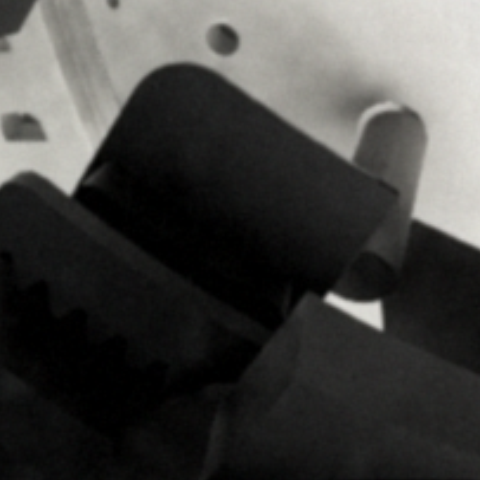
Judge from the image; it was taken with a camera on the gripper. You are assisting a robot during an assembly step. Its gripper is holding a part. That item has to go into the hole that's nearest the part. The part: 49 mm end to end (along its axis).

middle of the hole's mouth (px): (391, 131)
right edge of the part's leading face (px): (427, 142)
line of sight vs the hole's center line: 33°
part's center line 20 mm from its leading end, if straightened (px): (388, 184)
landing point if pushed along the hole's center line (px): (398, 120)

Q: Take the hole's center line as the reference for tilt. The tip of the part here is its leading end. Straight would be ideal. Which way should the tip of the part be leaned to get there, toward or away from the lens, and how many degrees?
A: Away from the lens, 2°

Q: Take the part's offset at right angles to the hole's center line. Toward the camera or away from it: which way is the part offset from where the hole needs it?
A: Toward

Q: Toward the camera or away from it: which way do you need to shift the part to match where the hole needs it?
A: Away
